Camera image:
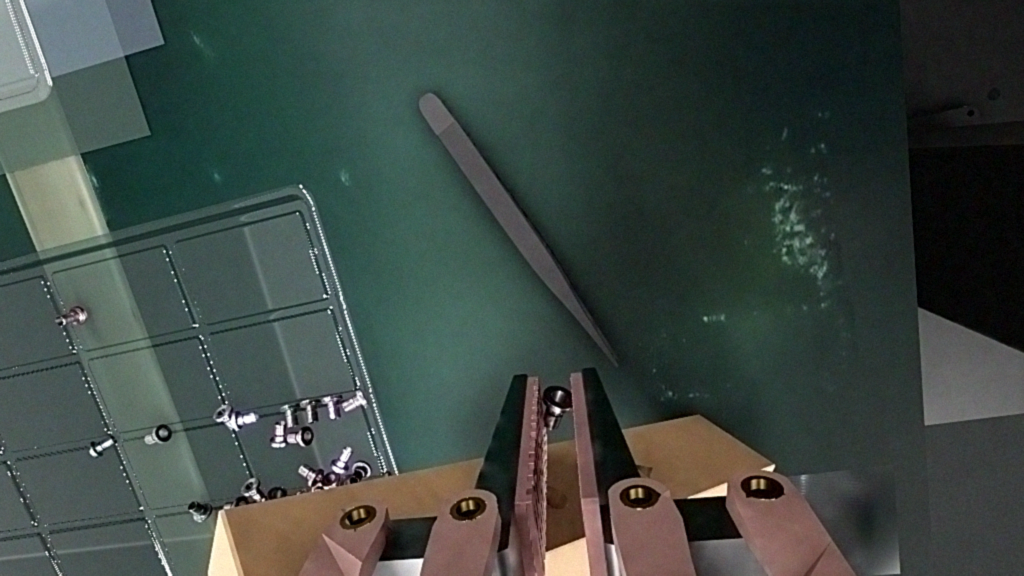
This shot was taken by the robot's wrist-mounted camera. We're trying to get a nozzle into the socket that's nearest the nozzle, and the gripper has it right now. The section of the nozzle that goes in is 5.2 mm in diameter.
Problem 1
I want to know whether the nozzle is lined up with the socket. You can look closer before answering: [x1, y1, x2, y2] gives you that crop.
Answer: [440, 360, 620, 540]
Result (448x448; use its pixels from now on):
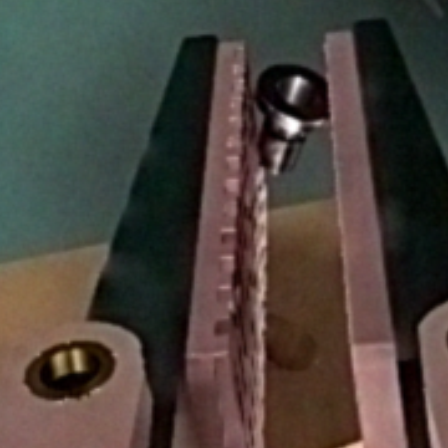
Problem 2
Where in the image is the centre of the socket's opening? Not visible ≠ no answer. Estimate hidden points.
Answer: [279, 341]
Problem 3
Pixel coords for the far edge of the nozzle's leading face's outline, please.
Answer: [279, 144]
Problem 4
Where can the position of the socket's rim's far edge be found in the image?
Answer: [287, 318]
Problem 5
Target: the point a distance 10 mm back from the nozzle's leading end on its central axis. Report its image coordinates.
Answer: [297, 93]
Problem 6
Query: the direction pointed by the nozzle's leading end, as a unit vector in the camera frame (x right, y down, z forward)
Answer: [-0.22, 0.84, 0.50]
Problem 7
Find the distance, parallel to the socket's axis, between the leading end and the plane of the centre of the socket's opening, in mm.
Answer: 18.2 mm
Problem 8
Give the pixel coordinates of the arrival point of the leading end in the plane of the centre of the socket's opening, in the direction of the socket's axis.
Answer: [226, 291]
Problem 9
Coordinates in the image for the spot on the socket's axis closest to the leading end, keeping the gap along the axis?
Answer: [331, 204]
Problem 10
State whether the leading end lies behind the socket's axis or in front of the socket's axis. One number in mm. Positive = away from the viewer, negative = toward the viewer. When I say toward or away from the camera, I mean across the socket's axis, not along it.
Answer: 4.9
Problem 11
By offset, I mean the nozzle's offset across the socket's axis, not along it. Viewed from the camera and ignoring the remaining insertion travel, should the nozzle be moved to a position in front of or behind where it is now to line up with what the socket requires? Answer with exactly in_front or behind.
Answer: in_front
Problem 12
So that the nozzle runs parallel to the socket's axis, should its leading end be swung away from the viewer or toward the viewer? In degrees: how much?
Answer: 15° toward
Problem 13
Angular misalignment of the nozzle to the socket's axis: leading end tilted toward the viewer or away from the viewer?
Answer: away
